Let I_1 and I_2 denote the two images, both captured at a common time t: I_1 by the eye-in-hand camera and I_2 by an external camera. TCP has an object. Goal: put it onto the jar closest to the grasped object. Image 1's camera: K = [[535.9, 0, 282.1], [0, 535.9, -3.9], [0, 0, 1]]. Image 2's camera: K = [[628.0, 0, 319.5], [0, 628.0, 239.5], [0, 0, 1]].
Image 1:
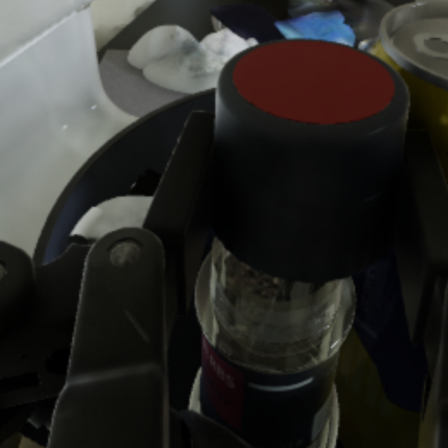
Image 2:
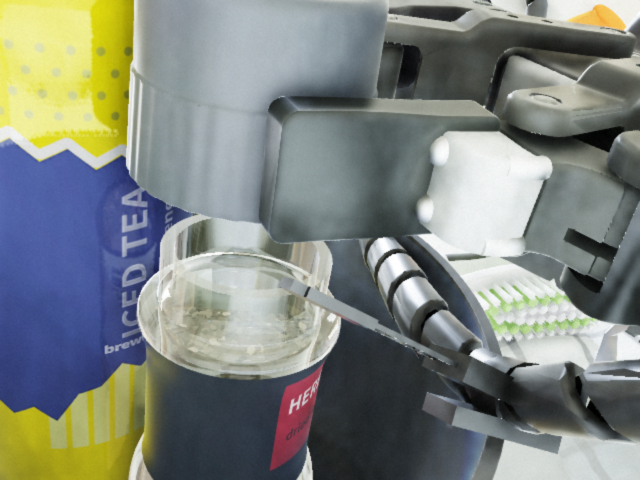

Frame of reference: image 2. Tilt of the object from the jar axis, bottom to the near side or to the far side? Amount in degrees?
1° to the far side
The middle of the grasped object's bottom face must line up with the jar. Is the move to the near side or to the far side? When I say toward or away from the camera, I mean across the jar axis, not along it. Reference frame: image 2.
Near side
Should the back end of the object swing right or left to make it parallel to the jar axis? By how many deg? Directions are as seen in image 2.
1° right
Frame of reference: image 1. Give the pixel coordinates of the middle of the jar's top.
(279, 248)
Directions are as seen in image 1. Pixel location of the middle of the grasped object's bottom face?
(302, 202)
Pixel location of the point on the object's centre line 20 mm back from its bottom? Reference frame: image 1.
(308, 131)
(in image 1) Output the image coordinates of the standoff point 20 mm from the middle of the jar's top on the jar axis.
(285, 185)
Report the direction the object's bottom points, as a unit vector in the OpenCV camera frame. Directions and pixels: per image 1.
[-0.06, 0.93, 0.36]
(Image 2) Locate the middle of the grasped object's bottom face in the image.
(249, 166)
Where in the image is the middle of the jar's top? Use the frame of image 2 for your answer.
(248, 248)
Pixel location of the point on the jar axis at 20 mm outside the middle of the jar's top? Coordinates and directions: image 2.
(259, 152)
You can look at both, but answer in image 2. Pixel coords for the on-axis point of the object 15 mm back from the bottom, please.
(256, 88)
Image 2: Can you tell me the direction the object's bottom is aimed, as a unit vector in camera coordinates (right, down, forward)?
[-0.13, 0.86, 0.49]
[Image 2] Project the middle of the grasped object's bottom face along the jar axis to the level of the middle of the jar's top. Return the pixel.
(242, 237)
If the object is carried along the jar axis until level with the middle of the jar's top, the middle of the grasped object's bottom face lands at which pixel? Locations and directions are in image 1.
(296, 251)
